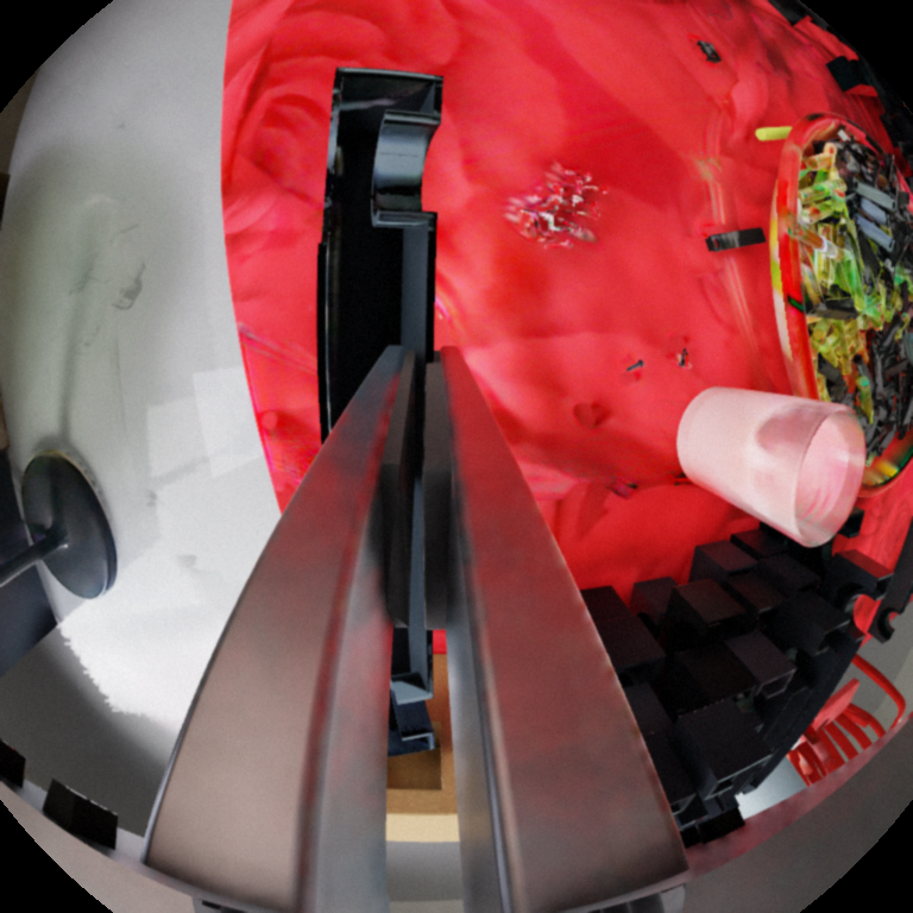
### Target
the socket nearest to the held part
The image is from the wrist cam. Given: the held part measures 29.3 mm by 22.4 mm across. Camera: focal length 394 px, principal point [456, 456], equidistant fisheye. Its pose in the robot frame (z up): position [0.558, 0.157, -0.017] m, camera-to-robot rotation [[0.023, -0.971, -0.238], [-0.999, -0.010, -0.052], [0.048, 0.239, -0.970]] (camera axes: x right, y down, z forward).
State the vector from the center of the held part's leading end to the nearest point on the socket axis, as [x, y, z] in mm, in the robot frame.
[0.0, -3.1, 6.5]
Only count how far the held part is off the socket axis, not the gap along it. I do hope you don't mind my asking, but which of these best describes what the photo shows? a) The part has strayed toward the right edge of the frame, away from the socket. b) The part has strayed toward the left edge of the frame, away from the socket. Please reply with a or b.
b
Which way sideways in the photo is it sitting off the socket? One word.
left
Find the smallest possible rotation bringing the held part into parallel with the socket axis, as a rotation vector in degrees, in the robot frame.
[0, 4, 0]
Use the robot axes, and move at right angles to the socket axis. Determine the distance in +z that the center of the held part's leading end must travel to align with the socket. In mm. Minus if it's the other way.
6.5
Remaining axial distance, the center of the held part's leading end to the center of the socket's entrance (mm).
12.0 mm
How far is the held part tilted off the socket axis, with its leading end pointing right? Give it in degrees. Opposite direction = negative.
0
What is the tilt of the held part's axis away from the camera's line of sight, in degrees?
33°
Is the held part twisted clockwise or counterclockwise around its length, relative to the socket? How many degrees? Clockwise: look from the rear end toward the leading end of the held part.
counterclockwise, 15°
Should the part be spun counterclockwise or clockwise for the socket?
Clockwise
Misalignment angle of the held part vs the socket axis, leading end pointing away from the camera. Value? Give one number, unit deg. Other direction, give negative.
4
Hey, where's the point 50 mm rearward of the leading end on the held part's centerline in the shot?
[385, 638]
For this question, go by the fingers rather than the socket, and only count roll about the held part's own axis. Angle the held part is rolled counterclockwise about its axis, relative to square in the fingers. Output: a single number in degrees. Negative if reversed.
14
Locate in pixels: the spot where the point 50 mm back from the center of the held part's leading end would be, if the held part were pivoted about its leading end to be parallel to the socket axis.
[386, 630]
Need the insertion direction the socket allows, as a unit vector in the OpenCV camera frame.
[-0.02, 0.97, 0.24]
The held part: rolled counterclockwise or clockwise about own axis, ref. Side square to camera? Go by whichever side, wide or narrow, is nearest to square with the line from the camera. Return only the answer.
counterclockwise
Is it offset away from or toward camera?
Away
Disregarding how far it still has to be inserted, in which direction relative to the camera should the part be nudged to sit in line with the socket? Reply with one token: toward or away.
toward
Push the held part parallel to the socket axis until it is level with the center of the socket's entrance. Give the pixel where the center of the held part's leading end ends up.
[398, 741]
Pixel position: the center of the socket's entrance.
[405, 753]
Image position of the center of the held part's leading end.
[396, 724]
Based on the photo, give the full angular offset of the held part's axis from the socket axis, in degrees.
4°
